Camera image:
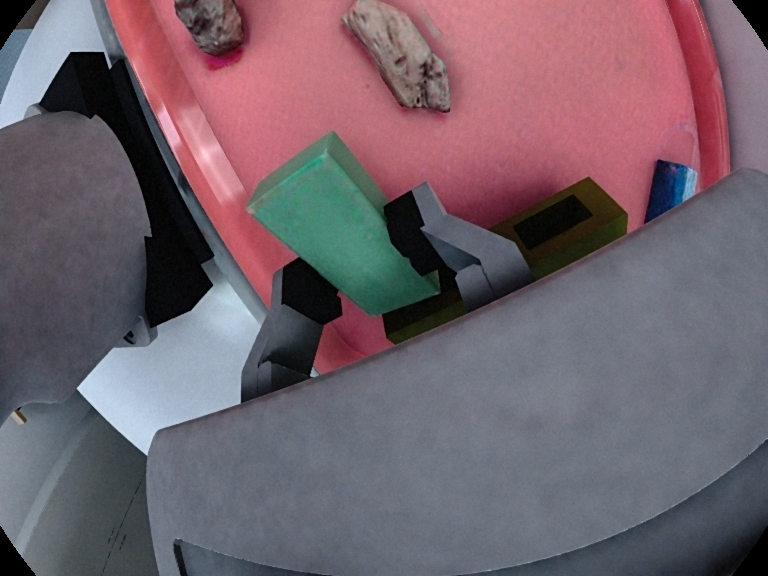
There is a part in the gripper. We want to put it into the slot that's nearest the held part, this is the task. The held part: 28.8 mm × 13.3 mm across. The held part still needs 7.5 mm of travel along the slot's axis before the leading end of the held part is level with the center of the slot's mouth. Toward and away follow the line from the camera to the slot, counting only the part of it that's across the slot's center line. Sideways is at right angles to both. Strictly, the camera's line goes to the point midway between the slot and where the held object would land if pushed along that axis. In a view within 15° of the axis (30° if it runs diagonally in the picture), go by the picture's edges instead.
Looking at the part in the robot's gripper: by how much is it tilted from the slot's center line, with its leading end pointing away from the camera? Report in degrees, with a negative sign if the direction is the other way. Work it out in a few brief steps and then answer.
If it were straight, the part would be seen about 44° from end-on
It's seen about 44° from end-on
Its rear end leans 44 - 44 = 0°
Answer: 0
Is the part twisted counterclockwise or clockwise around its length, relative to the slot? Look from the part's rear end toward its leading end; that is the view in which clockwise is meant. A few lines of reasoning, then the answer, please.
Across its leading end, its midline runs from [371, 304] to [439, 279]
Matched to the slot, that would run from [372, 308] to [438, 274]
So it's rolled about 9° clockwise
Answer: clockwise
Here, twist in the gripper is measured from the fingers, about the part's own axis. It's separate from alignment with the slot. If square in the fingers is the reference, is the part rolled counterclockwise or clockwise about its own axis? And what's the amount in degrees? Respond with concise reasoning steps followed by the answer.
Across its leading end, its midline runs from [371, 304] to [439, 279]
Square in the fingers, that would run from [371, 307] to [438, 275]
So it's rolled about 7° clockwise
Answer: clockwise, 7°
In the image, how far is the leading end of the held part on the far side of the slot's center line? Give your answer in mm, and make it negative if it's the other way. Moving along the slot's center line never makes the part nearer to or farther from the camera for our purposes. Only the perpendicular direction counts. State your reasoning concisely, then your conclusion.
Leading end at [404, 292], slot at [435, 281]
Gap along the axis ≈ 7.5 mm
Pushed straight in, it lands at [413, 302]
Its miss has a component of 1.4 px toward the camera
Scale that way ≈ 1.93 px/mm
Offset = 1.4 / 1.93 = 0.7 mm
Answer: -0.7
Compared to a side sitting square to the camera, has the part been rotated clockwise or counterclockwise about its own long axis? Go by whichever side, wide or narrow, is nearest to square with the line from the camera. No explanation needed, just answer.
clockwise
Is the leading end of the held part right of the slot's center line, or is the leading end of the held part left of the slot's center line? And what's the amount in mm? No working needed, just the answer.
left, 11.7 mm
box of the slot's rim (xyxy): [399, 251, 475, 312]
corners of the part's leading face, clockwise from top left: [372, 290], [437, 265], [441, 294], [371, 318]
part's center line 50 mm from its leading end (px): [315, 199]
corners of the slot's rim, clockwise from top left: [399, 285], [463, 251], [475, 277], [405, 312]
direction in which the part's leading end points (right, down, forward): [0.52, 0.52, 0.67]
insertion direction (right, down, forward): [0.52, 0.51, 0.68]
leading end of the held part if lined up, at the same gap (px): [427, 270]
